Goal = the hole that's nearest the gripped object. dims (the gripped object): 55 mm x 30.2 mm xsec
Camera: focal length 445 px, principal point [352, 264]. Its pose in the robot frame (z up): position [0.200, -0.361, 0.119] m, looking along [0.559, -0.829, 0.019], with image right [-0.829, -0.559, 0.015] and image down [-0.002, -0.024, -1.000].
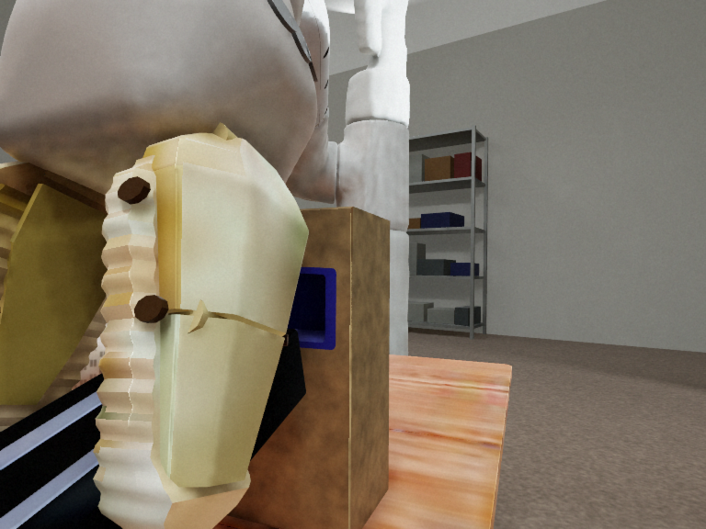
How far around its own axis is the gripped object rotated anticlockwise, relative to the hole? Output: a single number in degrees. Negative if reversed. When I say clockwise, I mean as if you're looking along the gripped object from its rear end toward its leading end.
0
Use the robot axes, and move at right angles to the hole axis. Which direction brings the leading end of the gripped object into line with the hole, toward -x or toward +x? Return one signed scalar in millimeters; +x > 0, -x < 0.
0.0
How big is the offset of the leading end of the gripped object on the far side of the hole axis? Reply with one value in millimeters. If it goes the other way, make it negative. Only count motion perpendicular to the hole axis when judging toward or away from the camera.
4.6
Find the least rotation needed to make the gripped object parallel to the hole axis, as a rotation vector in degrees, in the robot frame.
[17, 4, 0]
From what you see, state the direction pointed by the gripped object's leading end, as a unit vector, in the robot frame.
[0.21, -0.93, 0.30]
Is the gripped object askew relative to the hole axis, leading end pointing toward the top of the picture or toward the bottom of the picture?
up
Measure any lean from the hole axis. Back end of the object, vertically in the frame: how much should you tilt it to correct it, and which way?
17°, up
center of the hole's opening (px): [271, 306]
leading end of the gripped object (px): [246, 356]
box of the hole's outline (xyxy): [222, 272, 325, 342]
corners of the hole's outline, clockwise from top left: [223, 272], [325, 273], [324, 342], [222, 335]
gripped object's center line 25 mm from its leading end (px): [209, 386]
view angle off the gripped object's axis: 44°
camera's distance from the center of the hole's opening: 21.3 cm
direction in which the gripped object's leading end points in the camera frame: [0.35, -0.28, 0.89]
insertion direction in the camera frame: [0.37, 0.02, 0.93]
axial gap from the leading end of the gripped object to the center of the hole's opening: 19.0 mm
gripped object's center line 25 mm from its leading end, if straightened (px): [207, 367]
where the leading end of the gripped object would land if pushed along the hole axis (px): [270, 349]
